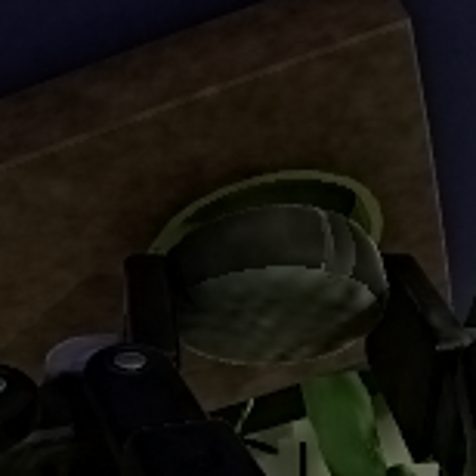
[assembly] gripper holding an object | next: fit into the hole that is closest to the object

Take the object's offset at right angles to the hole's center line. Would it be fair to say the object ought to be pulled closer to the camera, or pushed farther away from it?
pushed

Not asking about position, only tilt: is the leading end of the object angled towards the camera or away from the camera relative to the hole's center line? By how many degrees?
4° towards

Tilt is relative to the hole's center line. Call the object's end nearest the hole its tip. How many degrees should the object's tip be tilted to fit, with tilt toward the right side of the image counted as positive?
-9°

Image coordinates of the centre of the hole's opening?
[265, 252]

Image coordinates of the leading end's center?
[266, 254]

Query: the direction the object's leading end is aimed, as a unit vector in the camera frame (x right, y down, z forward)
[0.00, -0.79, 0.62]

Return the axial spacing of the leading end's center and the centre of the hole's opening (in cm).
0.40

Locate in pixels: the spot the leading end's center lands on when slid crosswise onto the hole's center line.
[270, 268]

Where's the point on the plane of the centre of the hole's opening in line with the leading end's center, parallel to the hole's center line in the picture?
[261, 238]
